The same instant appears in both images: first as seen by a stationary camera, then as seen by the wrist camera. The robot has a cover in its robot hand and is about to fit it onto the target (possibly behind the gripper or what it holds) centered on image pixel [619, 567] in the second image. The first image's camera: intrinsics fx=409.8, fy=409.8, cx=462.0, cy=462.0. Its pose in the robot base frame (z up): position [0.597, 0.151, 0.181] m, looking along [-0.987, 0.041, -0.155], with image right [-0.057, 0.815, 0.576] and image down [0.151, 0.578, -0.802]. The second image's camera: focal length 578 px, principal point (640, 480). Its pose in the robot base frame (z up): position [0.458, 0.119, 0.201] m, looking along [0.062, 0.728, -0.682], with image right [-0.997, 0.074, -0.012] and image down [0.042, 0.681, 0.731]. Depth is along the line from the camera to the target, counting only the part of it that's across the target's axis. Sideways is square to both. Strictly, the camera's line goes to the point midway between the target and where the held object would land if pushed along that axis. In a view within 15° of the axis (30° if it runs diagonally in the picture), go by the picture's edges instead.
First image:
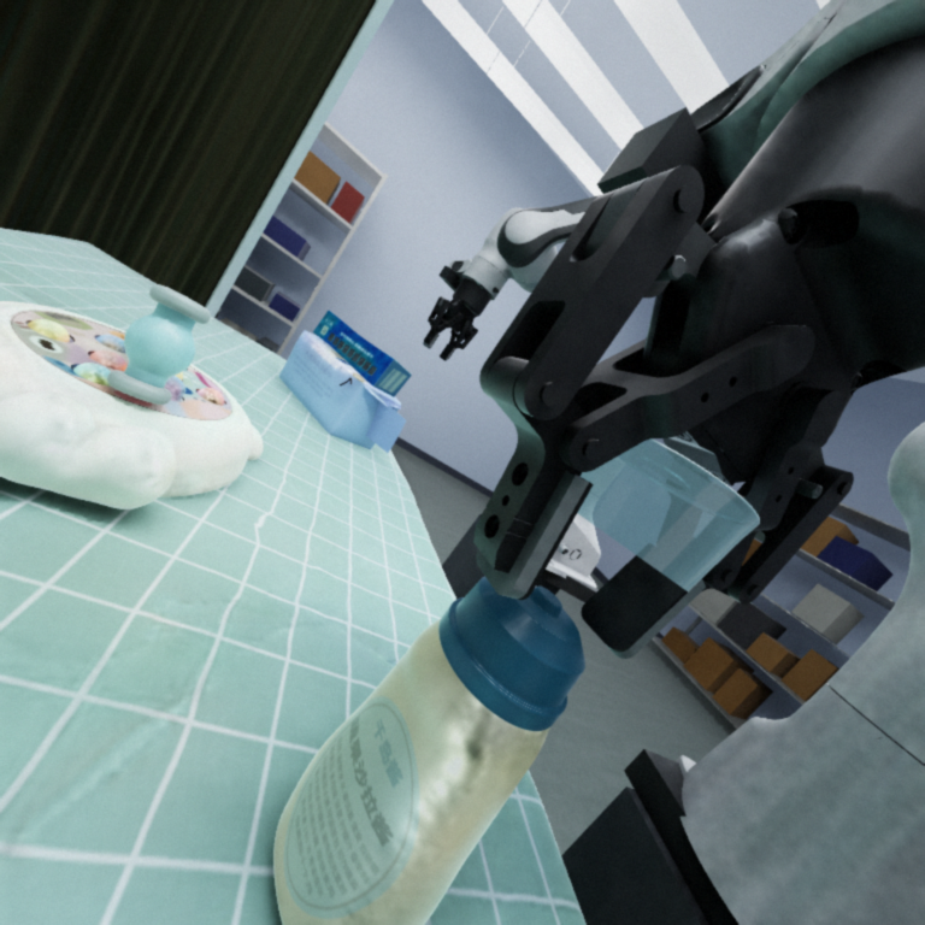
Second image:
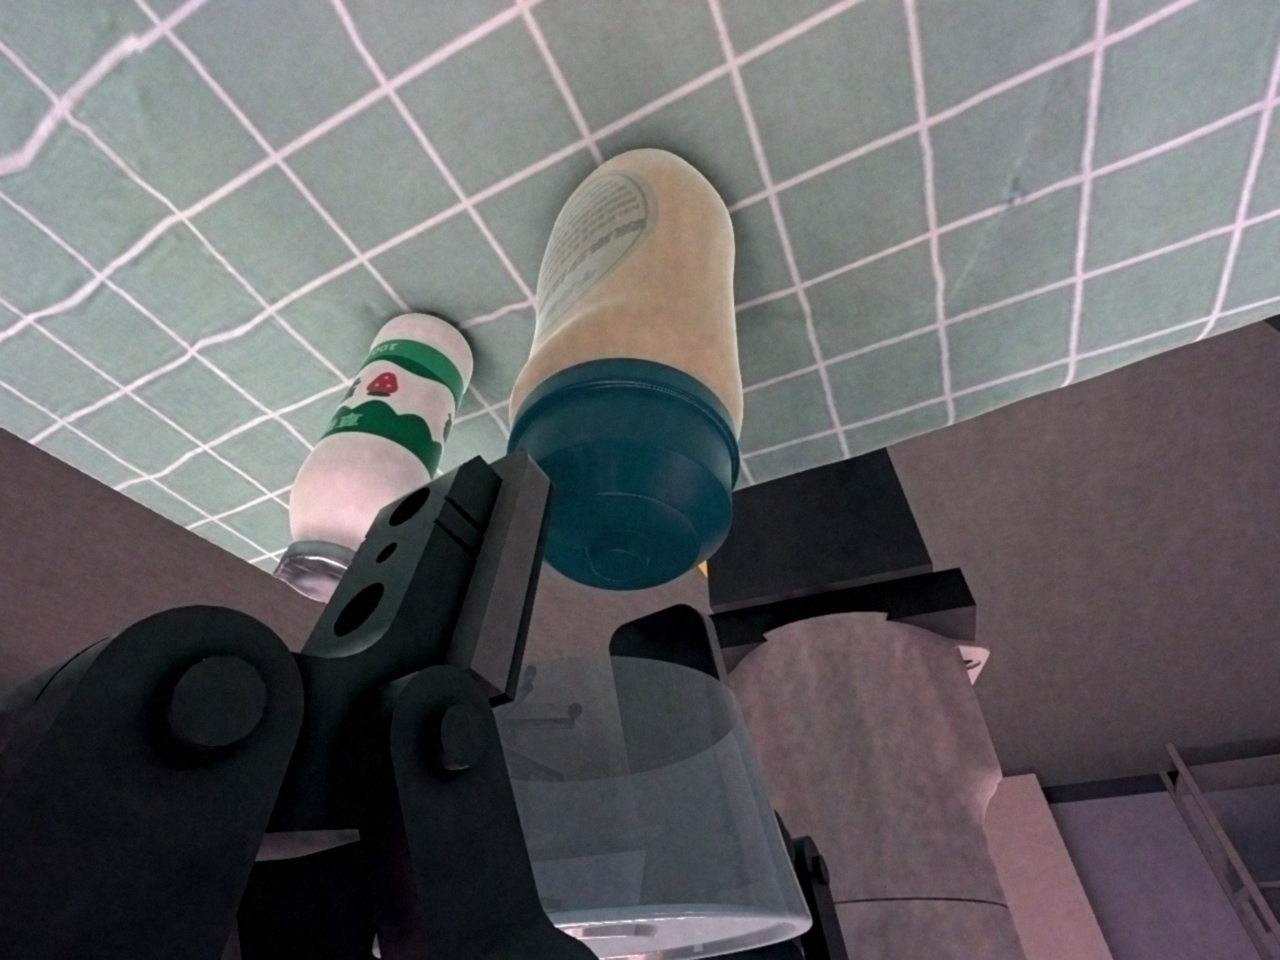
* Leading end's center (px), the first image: (613, 539)
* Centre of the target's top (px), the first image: (550, 596)
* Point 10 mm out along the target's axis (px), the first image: (569, 573)
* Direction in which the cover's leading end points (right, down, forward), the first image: [-0.58, 0.81, 0.06]
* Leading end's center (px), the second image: (582, 730)
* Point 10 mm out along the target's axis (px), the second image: (616, 616)
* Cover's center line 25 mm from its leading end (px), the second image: (586, 940)
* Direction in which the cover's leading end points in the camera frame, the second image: [-0.08, -0.72, 0.69]
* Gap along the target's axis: 27.9 mm
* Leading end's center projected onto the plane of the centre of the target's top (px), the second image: (594, 574)
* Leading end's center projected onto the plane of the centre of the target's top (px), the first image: (558, 607)

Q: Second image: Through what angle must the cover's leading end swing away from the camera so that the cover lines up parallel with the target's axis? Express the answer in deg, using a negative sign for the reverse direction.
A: -1

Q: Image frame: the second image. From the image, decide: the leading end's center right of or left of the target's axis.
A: Left

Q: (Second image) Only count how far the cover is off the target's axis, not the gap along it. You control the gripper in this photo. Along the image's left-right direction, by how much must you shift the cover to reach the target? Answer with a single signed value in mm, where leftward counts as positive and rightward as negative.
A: -4.3 mm

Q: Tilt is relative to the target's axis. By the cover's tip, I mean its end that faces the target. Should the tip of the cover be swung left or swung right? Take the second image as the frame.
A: It should be swung right.

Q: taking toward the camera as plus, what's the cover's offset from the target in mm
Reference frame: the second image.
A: -2.7 mm

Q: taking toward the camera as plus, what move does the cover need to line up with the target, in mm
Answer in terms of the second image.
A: +2.7 mm

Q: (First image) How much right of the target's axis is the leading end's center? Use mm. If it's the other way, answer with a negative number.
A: +3.8

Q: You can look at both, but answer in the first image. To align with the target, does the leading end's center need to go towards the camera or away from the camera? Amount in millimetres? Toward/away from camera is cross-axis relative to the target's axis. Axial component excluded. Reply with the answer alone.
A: Away, 3.5 mm

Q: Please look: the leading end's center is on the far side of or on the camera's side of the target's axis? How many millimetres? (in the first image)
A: Camera's side, 3.5 mm
